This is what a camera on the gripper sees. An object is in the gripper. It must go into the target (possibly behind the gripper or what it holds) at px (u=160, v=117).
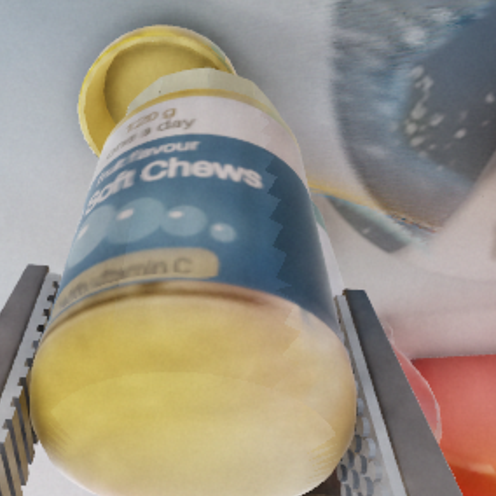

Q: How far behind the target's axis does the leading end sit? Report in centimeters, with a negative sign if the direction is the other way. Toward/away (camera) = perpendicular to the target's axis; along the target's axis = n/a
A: -0.19
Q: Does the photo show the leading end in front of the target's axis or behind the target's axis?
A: In front
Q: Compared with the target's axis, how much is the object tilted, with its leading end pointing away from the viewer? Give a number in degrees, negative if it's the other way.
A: -5
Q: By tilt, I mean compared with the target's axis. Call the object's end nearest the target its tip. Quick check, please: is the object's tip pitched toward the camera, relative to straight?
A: Yes
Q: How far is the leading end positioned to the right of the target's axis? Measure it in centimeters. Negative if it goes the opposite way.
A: 1.51
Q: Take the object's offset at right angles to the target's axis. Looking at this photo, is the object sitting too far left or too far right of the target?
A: It's sitting too far right.
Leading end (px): (201, 141)
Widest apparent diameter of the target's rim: 153 px
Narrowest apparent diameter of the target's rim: 139 px
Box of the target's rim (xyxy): [85, 41, 236, 181]
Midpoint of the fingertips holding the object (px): (193, 305)
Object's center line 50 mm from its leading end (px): (197, 244)
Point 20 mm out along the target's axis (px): (156, 143)
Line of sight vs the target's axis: 26°
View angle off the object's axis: 33°
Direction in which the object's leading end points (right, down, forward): [0.05, -0.65, 0.76]
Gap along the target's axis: 1.90 cm
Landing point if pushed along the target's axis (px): (202, 117)
